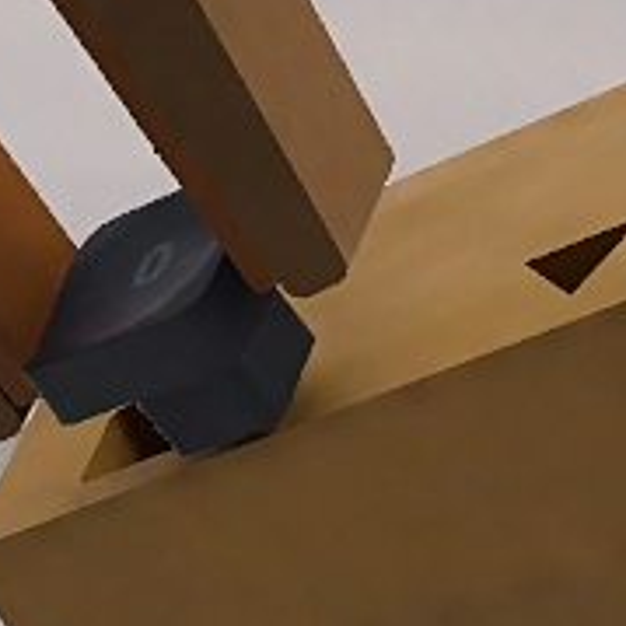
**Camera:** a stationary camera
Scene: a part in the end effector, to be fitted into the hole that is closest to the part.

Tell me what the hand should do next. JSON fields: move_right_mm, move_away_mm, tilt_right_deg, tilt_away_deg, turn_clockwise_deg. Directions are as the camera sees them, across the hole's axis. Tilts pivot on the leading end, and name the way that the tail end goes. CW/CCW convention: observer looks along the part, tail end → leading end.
{"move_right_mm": -6.2, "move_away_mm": 8.0, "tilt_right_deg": 7, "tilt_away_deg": 4, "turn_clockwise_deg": -10}

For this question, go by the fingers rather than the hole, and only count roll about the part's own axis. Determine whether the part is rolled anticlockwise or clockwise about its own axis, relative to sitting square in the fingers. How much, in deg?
clockwise, 7°

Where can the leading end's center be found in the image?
(247, 396)

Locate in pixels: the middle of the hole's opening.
(154, 424)

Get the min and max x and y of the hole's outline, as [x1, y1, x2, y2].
[77, 364, 229, 486]

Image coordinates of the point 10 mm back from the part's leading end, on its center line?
(155, 283)

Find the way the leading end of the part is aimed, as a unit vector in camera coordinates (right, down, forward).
[0.59, 0.64, 0.49]

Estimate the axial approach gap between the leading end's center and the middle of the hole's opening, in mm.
1.3 mm

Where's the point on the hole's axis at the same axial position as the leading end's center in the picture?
(144, 409)

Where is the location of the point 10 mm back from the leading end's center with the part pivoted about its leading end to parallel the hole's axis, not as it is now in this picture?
(169, 268)

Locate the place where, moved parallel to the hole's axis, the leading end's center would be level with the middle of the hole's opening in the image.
(257, 412)
